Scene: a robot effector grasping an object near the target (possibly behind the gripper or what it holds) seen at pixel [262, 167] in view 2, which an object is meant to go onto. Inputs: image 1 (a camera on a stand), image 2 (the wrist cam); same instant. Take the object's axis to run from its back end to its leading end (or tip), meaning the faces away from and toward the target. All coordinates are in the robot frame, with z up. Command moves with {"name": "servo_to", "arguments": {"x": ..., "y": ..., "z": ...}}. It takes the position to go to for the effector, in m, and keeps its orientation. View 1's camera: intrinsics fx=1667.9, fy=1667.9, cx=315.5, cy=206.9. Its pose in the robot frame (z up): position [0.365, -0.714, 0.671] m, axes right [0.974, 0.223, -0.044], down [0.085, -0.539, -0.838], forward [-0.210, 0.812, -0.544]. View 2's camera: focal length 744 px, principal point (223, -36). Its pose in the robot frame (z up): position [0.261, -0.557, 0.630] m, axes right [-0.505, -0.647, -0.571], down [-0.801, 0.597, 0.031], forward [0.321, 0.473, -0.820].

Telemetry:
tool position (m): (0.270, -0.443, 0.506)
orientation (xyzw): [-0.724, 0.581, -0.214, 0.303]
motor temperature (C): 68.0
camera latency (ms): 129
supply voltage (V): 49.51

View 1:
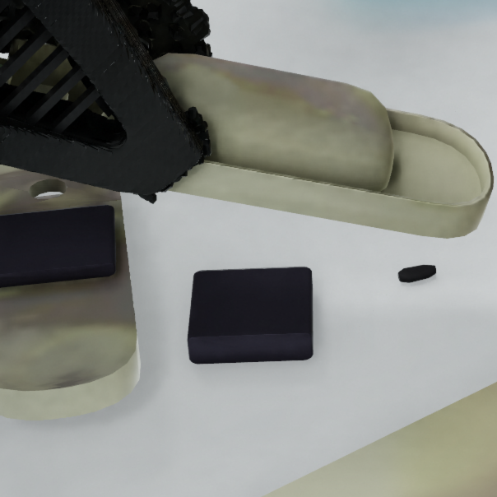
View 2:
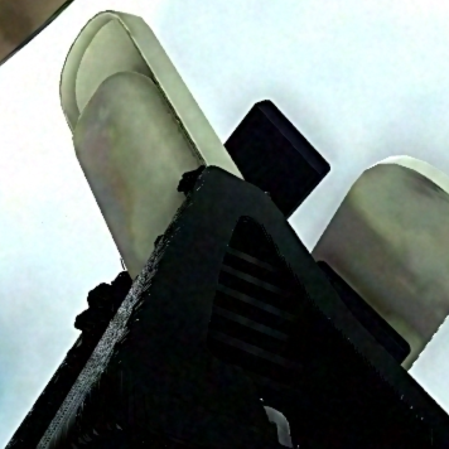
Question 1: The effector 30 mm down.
{"name": "servo_to", "arguments": {"x": 0.270, "y": -0.443, "z": 0.476}}
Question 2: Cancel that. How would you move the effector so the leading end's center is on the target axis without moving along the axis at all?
{"name": "servo_to", "arguments": {"x": 0.271, "y": -0.435, "z": 0.506}}
